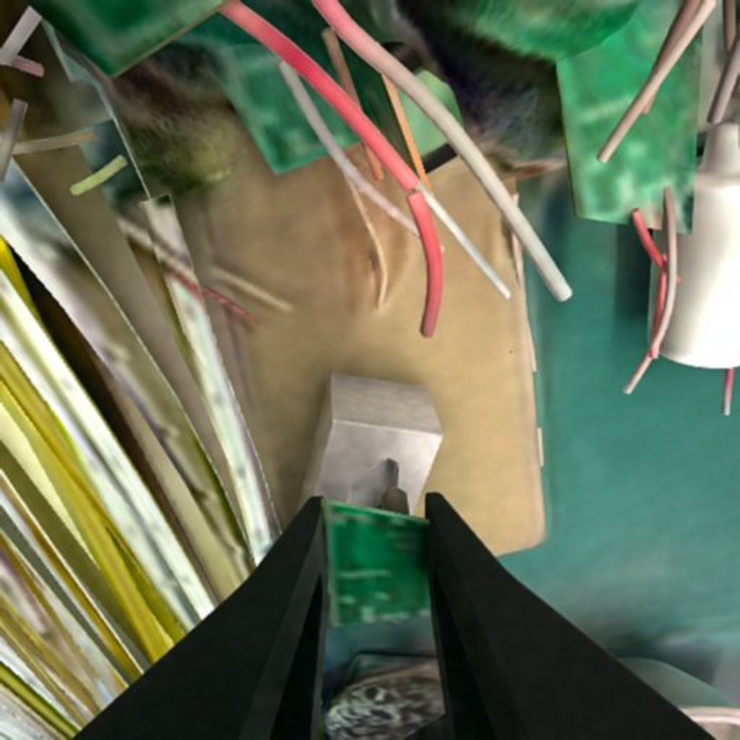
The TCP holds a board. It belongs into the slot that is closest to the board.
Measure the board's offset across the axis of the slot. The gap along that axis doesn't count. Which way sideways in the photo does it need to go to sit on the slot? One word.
left

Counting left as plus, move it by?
1 mm

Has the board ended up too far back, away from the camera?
No

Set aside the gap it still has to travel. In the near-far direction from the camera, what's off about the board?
It's too near the camera.
